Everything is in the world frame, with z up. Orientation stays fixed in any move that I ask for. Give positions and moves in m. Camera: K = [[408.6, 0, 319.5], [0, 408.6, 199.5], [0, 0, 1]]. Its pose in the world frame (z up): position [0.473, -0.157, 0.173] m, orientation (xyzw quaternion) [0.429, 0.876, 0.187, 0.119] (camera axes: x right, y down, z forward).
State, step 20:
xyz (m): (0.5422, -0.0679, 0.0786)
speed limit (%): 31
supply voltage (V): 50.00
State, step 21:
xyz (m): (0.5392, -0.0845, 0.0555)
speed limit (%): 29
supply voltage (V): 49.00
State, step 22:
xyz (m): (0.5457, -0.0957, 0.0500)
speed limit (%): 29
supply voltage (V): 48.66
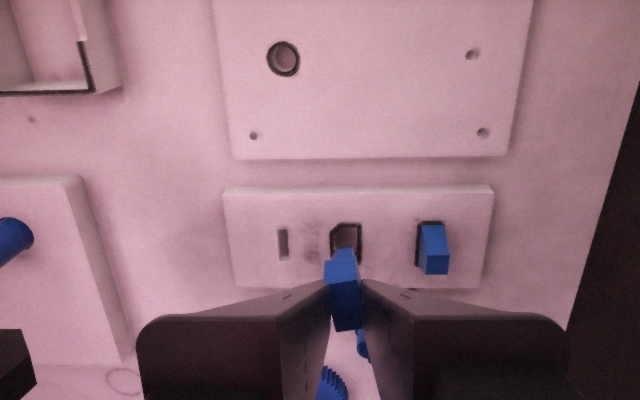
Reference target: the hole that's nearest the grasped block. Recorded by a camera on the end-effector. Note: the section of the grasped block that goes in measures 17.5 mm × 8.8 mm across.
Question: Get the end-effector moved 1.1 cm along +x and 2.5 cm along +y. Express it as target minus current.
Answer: (0.0110, 0.0250, 0.0000)
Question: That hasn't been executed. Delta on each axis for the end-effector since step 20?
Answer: (0.0035, -0.0278, -0.0286)
